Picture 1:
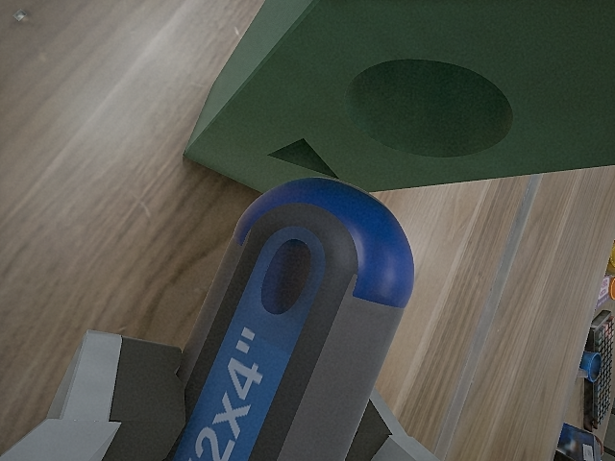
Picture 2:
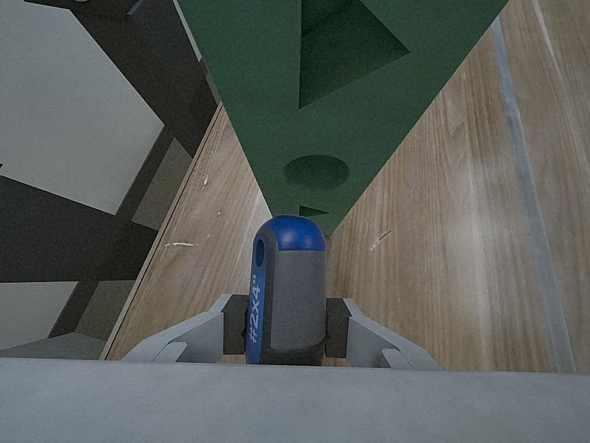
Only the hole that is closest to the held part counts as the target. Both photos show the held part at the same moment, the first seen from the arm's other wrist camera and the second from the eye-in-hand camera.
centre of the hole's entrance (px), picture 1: (420, 118)
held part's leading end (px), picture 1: (350, 190)
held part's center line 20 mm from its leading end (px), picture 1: (309, 288)
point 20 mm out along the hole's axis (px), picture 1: (394, 203)
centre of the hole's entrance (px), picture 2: (315, 176)
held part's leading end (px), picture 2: (291, 216)
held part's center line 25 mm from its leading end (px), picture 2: (288, 269)
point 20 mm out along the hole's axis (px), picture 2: (315, 212)
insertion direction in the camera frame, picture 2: [0.04, -0.95, 0.30]
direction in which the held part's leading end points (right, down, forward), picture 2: [0.04, -0.98, 0.18]
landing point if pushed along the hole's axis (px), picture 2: (293, 175)
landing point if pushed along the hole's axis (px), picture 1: (384, 88)

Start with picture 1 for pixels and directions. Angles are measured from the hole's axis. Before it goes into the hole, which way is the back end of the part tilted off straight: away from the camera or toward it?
The back end is tilted 5° away from the camera.

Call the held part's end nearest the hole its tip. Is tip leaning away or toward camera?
toward

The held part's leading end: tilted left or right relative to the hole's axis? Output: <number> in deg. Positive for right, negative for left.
4

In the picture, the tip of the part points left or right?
right

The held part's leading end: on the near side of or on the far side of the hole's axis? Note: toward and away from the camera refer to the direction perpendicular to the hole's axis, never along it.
near side

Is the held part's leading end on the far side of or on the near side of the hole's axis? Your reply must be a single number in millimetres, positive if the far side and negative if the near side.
-7
